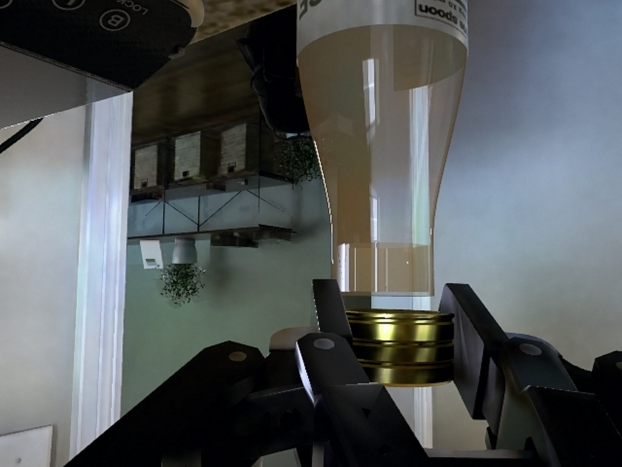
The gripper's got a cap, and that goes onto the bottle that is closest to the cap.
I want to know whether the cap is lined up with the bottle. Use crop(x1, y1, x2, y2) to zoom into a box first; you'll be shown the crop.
crop(270, 197, 540, 467)
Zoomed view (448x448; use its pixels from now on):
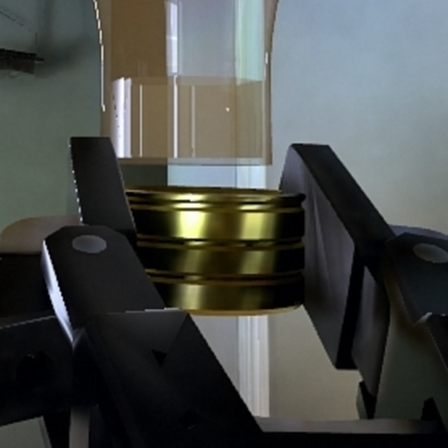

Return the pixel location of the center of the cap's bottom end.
x=202, y=189

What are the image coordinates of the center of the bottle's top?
x=185, y=164

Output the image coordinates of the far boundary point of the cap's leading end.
x=202, y=186

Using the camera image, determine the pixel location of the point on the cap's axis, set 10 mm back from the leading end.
x=202, y=248

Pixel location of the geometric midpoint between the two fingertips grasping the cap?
x=193, y=191

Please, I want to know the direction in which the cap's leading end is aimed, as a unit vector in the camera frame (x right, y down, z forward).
[0.02, -1.00, 0.10]

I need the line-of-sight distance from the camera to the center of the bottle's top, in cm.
18.0 cm

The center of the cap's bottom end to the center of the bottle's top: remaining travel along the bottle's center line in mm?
4.2 mm

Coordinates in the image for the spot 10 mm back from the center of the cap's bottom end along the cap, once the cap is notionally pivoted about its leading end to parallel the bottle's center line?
x=203, y=248

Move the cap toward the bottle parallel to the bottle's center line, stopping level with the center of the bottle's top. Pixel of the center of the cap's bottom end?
x=202, y=165

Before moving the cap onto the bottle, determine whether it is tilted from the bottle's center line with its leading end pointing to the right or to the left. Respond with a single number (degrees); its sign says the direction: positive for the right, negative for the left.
0.9
